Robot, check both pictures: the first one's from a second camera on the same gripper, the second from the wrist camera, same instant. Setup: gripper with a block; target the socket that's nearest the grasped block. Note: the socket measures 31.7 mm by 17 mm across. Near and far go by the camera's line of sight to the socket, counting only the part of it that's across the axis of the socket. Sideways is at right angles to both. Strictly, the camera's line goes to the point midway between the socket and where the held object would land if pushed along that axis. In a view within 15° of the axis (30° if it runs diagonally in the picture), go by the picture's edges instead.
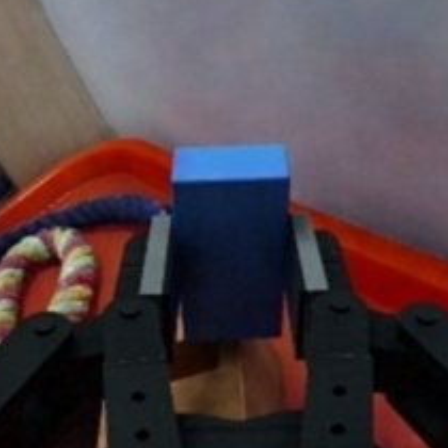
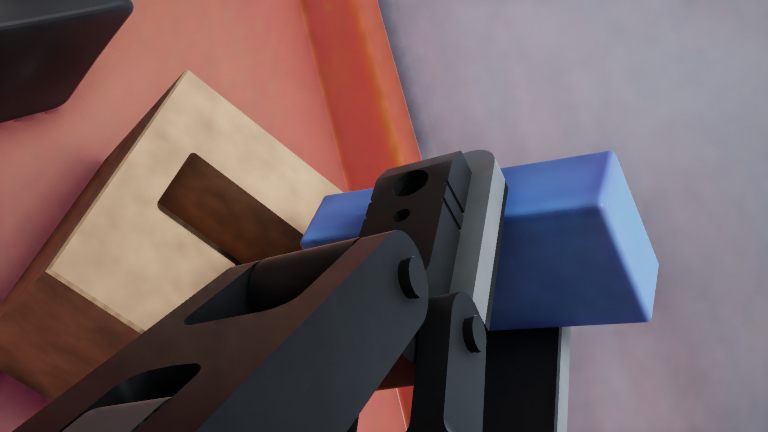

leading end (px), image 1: (232, 322)
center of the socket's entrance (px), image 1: (173, 361)
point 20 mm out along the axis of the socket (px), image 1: (143, 322)
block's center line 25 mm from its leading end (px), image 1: (231, 264)
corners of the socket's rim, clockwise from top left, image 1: (132, 354), (218, 328), (219, 367), (128, 393)
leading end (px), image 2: (344, 268)
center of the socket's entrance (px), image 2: (237, 224)
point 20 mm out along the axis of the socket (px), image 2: (291, 180)
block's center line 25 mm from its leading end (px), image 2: (450, 254)
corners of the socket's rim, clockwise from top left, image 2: (190, 149), (309, 239), (283, 299), (155, 206)
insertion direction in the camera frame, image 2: [-0.63, 0.42, 0.66]
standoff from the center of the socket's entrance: 5.9 mm
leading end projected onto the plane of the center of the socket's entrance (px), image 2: (327, 278)
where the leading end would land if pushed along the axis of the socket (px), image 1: (240, 334)
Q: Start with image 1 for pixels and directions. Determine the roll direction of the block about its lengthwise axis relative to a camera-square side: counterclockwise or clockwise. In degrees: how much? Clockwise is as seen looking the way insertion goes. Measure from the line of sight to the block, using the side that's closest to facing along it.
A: 0°
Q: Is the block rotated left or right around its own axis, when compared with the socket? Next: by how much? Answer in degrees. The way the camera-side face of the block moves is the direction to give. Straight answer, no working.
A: 2° left
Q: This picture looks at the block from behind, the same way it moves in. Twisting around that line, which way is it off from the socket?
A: Clockwise.
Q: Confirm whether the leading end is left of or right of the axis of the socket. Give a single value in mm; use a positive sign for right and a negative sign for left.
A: 22.2
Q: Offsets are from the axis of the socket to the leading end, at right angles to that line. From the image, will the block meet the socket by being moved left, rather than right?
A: Yes
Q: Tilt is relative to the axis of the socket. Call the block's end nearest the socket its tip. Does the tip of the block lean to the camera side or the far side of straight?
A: It leans to the far side, by 12°.
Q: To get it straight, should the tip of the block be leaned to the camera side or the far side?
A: Lean it 12° to the camera side.
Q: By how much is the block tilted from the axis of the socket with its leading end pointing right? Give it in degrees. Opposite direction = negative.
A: -19
